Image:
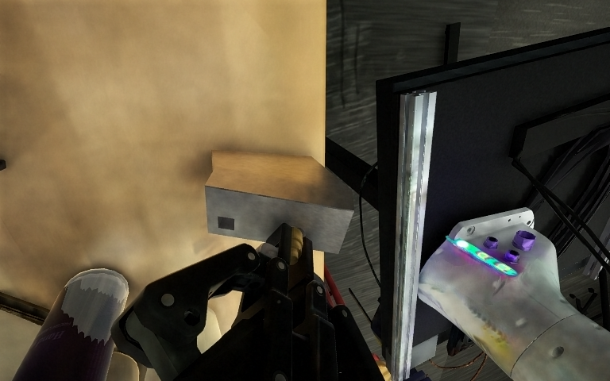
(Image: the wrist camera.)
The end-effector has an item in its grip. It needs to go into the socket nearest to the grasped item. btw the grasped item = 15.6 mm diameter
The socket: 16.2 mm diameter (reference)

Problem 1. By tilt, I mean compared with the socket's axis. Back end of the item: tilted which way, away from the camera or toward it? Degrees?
Toward the camera, 9°

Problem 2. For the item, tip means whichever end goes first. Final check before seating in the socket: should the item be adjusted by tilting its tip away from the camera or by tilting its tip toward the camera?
It should be adjusted by tilting its tip 9° toward the camera.

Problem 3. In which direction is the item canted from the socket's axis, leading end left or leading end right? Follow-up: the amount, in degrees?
Left, 5 deg

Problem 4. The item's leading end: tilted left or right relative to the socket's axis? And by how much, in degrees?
Left, 5 deg

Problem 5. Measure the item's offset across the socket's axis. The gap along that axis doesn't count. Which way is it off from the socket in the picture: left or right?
Left

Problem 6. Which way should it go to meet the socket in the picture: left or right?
Right
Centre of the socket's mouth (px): (293, 234)
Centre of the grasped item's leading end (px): (291, 235)
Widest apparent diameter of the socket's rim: 23 px
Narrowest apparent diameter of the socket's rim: 16 px
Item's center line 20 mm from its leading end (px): (291, 255)
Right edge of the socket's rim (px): (305, 236)
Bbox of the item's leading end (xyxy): [279, 226, 302, 244]
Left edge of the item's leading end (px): (279, 234)
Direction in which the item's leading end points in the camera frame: [-0.05, -0.48, 0.88]
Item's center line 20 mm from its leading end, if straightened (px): (287, 258)
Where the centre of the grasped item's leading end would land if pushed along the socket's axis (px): (291, 233)
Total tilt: 11 deg
